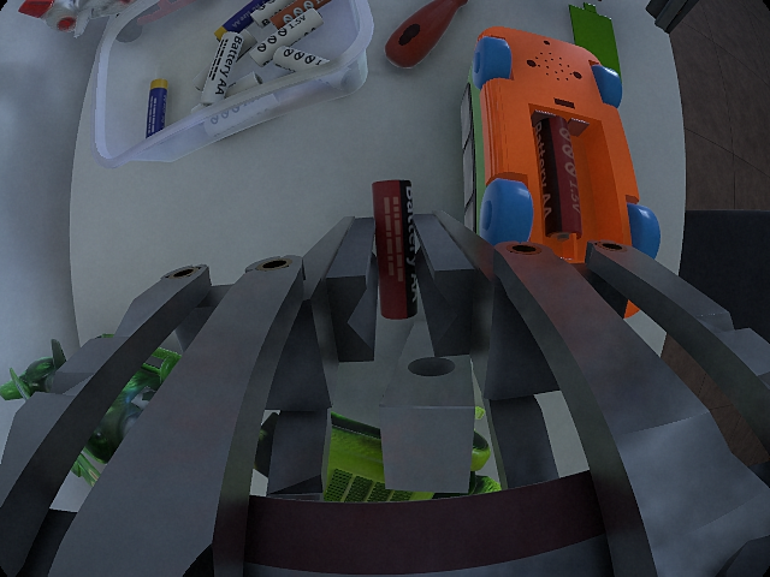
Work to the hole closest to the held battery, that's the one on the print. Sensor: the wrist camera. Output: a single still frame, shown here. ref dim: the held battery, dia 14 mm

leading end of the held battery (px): (399, 316)
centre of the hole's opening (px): (431, 366)
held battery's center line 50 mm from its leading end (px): (391, 181)
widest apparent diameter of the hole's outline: 48 px
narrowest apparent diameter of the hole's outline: 19 px
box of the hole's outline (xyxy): [407, 357, 455, 376]
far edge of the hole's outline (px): (430, 357)
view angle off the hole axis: 66°
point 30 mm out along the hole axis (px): (429, 291)
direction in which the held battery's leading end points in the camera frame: [0.07, 0.97, 0.25]
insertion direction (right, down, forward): [0.06, 0.98, 0.18]
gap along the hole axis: 20.9 mm
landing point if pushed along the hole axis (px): (402, 367)
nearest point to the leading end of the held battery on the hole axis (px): (430, 315)

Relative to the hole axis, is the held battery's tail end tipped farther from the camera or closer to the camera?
closer

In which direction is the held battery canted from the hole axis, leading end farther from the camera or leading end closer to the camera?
farther

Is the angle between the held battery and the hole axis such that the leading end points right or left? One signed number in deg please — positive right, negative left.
0
